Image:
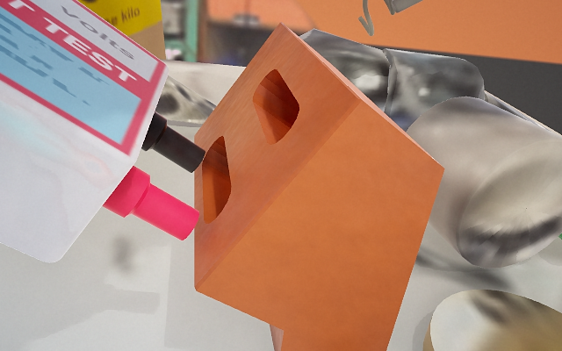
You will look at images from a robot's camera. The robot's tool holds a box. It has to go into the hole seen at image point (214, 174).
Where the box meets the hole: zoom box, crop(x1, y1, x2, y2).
crop(10, 30, 310, 330)
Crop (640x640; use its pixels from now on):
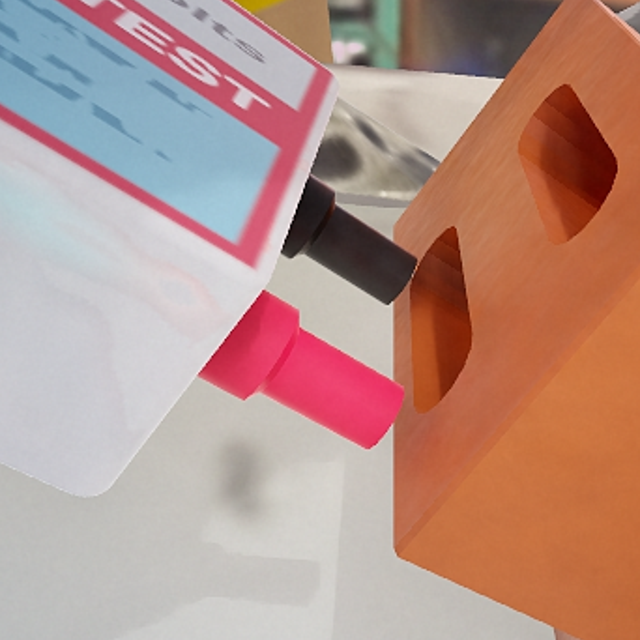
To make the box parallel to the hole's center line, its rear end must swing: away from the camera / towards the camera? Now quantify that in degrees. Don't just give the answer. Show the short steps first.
If it were straight, the box would be seen about 74° from end-on
It's seen about 74° from end-on
Its rear end leans 74 - 74 = 0°
Final answer: 0°
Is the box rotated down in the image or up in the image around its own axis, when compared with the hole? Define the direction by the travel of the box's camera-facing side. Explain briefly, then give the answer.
Across its leading end, its midline runs from x=374, y=362 to x=411, y=319
Matched to the hole, that would run from x=374, y=364 to x=411, y=318
So it's rolled about 5° down in the image
Final answer: down
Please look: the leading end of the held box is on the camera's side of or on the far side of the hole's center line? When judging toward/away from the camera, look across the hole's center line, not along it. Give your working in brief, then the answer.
Leading end at x=392, y=341, hole at x=437, y=309
Gap along the axis ≈ 4.9 mm
Pushed straight in, it lands at x=425, y=360
Its miss has a component of 16.3 px towards the camera
Scale that way ≈ 2.42 px/mm
Offset = 16.3 / 2.42 = 6.7 mm
Final answer: camera's side
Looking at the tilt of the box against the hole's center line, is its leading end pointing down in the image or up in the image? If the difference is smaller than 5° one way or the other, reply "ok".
ok
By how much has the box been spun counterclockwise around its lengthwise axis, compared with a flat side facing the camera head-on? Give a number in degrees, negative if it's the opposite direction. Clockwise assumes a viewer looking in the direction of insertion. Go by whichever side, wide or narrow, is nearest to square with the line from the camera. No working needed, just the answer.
-31
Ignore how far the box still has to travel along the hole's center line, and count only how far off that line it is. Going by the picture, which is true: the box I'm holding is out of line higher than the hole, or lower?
lower
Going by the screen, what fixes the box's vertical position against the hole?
Bring it higher
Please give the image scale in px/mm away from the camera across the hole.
2.3
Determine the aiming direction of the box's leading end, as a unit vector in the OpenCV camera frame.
[0.76, 0.51, 0.41]
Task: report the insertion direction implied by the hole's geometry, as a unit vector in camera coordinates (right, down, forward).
[0.76, 0.49, 0.42]
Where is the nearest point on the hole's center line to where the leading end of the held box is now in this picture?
x=406, y=290
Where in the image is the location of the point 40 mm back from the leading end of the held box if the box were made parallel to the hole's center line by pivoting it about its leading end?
x=72, y=159
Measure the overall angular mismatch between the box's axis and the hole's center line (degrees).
1°
